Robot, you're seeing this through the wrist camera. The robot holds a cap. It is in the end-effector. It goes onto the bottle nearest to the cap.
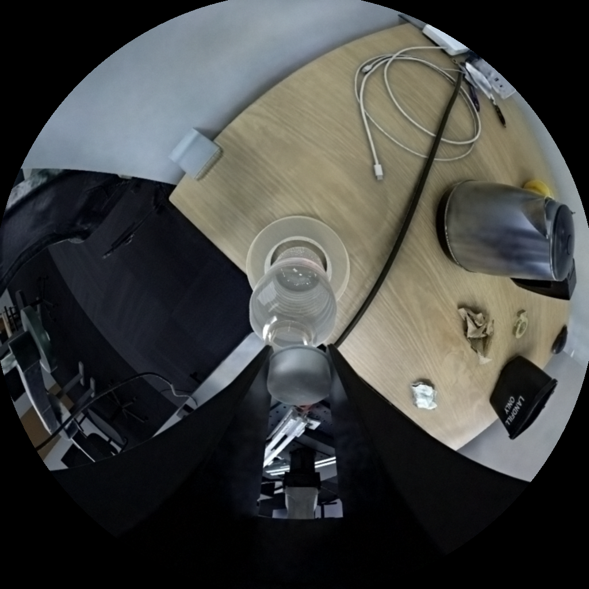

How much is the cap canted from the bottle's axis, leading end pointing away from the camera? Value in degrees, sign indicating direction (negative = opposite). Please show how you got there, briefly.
If it were straight, the cap would be seen about 40° from end-on
It's seen about 47° from end-on
Its back end leans 47 - 40 = 7° further from the camera, so its leading end points nearer to the camera
Final answer: -7
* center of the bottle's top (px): (288, 348)
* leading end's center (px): (299, 368)
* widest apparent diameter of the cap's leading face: 64 px
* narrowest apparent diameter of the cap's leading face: 43 px
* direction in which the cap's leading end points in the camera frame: [0.03, -0.45, 0.89]
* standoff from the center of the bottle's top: 14.8 mm
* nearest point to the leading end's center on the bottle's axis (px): (285, 367)
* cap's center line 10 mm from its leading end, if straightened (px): (298, 383)
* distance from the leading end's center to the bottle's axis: 6.2 mm
